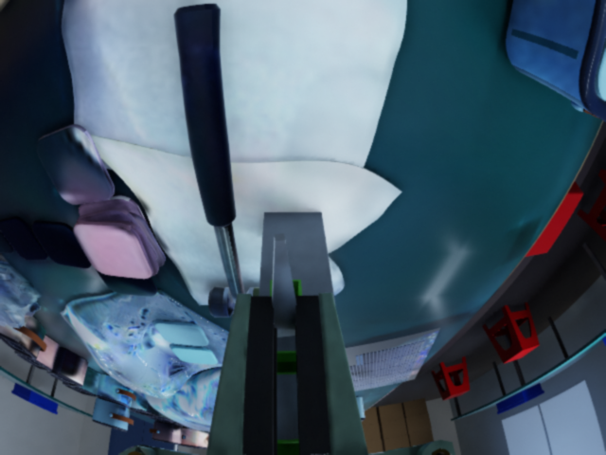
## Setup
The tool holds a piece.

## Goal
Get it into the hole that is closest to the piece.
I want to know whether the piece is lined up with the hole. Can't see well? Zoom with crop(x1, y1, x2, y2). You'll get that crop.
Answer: crop(220, 260, 370, 410)
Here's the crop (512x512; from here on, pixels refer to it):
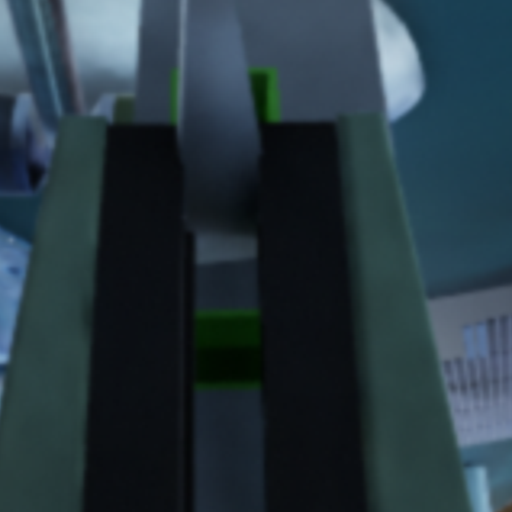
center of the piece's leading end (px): x=227, y=246
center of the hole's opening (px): x=231, y=349
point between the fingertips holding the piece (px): x=224, y=195
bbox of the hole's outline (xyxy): [178, 315, 285, 383]
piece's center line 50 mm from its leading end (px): x=210, y=20
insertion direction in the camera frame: [-0.04, 0.73, 0.69]
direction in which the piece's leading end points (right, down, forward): [-0.02, 0.66, 0.75]
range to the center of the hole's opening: 13.9 cm
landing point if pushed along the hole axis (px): x=229, y=318
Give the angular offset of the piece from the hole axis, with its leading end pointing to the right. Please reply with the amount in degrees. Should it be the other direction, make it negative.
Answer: +1
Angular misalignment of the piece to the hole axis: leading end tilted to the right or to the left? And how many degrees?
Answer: right, 1 degree
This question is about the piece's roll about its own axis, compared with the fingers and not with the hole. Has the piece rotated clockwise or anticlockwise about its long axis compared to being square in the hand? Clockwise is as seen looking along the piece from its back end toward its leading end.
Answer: anticlockwise
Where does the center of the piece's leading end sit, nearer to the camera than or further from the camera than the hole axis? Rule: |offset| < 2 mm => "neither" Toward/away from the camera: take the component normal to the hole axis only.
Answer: further
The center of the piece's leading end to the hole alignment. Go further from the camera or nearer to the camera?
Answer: nearer
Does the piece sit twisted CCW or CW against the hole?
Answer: It sits twisted 5° CCW.
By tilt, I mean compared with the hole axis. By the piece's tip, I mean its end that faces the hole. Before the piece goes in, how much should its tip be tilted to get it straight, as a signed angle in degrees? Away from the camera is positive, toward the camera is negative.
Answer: -6°
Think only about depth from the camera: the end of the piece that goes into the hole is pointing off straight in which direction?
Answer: Away from the camera
